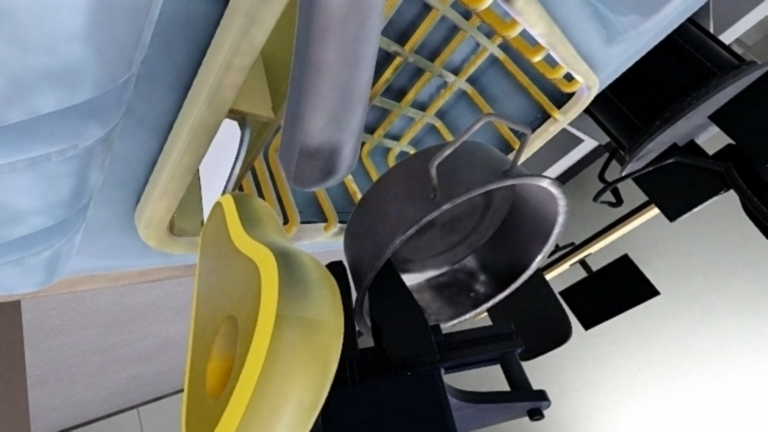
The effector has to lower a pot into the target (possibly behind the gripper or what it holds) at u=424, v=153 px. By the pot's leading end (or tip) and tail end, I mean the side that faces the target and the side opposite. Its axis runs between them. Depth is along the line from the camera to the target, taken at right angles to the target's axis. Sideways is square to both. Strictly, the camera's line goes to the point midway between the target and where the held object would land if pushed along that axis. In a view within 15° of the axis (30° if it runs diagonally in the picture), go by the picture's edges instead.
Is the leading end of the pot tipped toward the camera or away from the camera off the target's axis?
Away

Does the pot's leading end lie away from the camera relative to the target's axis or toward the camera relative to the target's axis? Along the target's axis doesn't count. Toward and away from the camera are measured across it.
Away

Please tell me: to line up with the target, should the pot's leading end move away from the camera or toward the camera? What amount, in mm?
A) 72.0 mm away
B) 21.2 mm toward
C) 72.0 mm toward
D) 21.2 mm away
B

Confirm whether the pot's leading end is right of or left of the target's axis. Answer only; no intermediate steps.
Left
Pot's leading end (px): [427, 214]
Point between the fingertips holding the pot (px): [355, 268]
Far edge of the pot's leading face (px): [453, 248]
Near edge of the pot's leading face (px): [389, 164]
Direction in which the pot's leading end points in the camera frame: [-0.40, -0.68, 0.62]
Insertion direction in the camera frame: [-0.46, -0.80, 0.38]
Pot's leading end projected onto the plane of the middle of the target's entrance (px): [410, 187]
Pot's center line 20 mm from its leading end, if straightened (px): [450, 250]
